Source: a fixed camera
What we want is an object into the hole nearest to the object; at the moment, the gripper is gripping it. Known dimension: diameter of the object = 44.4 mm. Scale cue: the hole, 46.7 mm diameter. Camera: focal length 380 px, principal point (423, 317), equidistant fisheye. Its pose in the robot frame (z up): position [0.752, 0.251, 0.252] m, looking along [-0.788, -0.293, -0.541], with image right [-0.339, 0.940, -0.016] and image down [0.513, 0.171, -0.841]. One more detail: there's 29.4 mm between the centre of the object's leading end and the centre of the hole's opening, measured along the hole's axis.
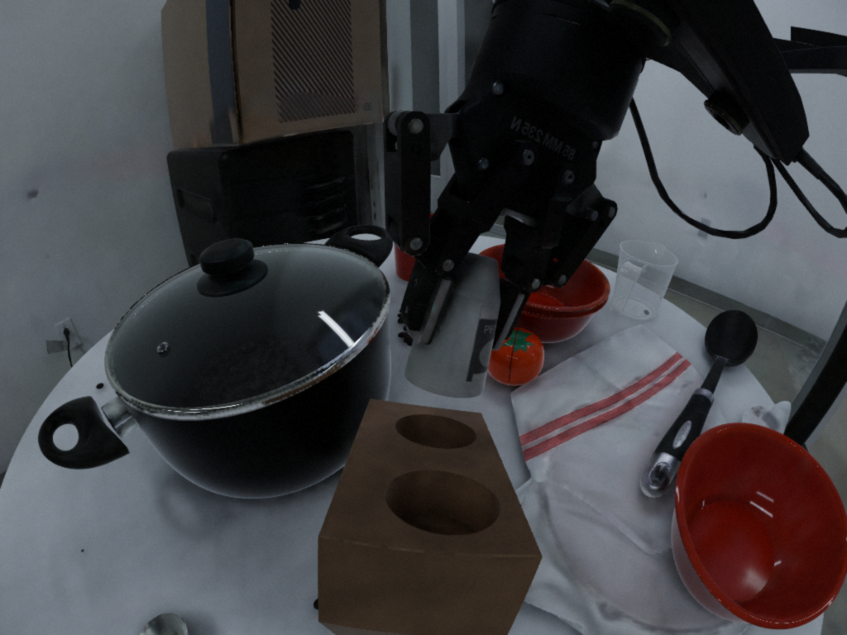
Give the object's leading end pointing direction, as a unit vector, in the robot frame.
[0.43, -0.08, -0.90]

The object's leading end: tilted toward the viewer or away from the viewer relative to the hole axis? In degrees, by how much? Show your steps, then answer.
If it were straight, the object would be seen about 74° from end-on
It's seen about 71° from end-on
Its rear end leans 74 - 71 = 3° toward the viewer, so its leading end points away from the viewer
Answer: 3 degrees away

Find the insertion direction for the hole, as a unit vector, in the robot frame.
[0.46, 0.00, -0.89]

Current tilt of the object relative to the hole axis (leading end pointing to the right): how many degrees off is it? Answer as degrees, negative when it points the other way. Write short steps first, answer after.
Leading end at (444, 381)
50 mm back along its center line: (464, 292)
If it were straight, that would be at (458, 291)
The difference has a component of 6.3 px to the right
At about 1.89 px/mm, that's 6.3 / 1.89 = 3.3 mm
Its rear end leans asin(3.3 / 50) = 4° that way, so its leading end points to the left
Answer: -4
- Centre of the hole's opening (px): (435, 430)
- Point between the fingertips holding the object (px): (451, 341)
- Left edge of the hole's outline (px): (395, 423)
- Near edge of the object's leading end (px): (441, 395)
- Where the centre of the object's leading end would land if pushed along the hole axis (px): (435, 429)
